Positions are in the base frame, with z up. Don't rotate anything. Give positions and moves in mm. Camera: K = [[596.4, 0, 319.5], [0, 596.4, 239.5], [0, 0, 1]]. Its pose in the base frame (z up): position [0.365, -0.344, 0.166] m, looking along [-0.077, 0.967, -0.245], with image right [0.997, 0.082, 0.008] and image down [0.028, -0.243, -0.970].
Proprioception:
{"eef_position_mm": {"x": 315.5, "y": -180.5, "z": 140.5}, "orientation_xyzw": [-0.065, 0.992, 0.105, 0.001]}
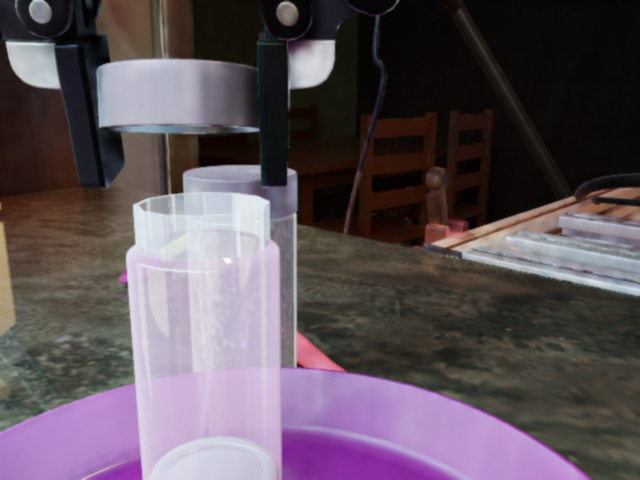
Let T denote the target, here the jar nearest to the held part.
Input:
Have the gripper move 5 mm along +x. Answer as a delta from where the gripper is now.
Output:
{"x": 5.0, "y": 0.0, "z": 0.0}
